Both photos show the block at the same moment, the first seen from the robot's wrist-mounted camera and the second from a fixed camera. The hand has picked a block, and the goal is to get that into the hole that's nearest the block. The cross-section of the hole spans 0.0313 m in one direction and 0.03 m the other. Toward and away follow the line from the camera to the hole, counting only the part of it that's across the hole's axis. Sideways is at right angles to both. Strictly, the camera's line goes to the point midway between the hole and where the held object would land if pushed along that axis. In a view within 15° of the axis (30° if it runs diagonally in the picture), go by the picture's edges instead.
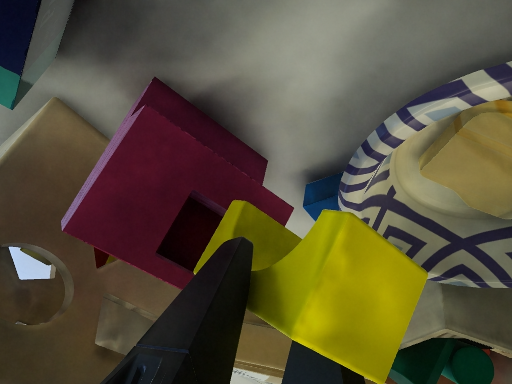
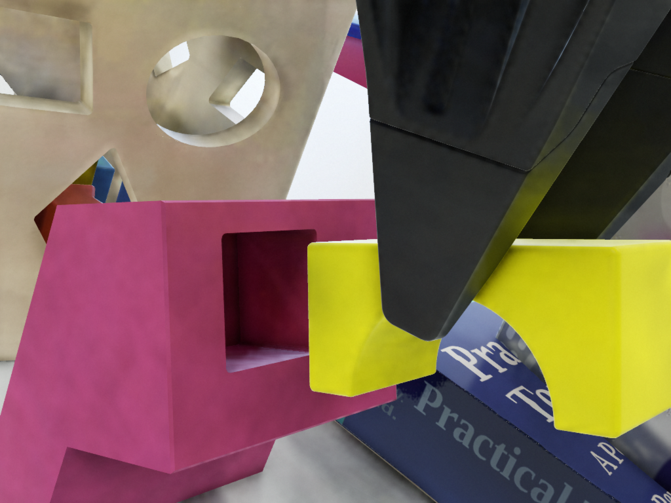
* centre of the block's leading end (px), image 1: (245, 254)
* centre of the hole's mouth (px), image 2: (274, 297)
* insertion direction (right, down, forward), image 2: [-0.78, -0.01, 0.63]
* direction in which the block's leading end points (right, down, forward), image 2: [-0.77, -0.02, 0.63]
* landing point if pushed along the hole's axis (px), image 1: (216, 243)
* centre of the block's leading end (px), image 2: (354, 310)
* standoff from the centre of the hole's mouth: 27 mm
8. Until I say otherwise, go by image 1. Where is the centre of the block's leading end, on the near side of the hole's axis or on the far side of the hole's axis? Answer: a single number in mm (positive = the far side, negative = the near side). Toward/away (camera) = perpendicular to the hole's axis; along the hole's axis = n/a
5
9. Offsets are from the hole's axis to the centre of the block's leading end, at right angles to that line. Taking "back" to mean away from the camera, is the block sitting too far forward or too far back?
too far back
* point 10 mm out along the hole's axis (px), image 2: (307, 299)
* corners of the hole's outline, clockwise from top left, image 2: (221, 233), (316, 228), (320, 352), (225, 373)
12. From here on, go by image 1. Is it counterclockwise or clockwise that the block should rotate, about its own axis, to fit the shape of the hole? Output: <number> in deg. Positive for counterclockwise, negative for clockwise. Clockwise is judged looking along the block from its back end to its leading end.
1
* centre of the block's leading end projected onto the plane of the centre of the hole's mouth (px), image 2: (258, 303)
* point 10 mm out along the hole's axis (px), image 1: (214, 243)
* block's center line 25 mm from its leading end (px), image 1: (283, 269)
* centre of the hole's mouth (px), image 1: (205, 239)
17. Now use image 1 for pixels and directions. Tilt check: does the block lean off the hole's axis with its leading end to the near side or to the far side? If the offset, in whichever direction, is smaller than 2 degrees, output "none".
none
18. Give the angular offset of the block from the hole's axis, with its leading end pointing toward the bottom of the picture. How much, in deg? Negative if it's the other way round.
0
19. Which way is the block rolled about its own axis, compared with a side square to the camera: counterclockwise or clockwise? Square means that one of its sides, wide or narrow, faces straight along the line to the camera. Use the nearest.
clockwise
